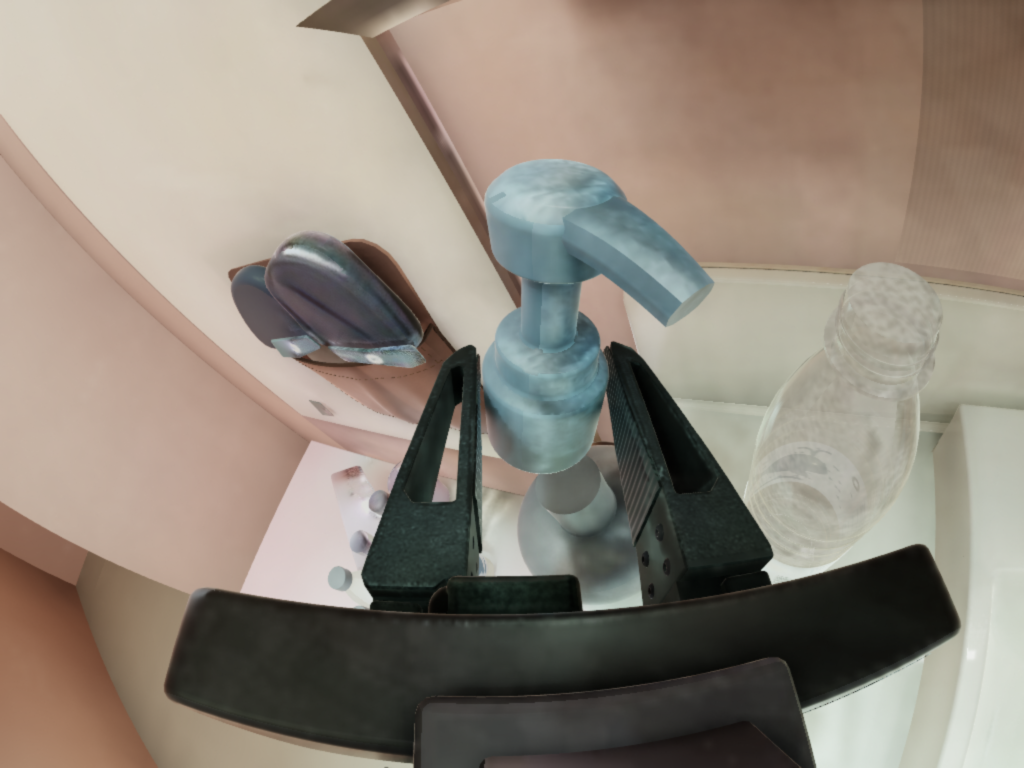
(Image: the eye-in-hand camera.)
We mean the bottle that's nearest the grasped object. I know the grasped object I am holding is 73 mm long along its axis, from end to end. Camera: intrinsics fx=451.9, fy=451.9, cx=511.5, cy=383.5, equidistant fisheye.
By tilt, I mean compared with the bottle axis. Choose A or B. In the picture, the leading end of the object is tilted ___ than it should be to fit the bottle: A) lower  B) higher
A
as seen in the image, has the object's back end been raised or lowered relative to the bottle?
it's been raised.
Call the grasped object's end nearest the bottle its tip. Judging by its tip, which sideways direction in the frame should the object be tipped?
Right
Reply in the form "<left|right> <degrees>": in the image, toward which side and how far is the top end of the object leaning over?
right 22
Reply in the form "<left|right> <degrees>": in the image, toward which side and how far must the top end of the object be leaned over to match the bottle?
left 22
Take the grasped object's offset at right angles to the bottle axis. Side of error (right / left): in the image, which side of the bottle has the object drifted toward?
Right
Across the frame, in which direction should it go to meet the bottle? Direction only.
left
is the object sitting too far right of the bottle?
yes
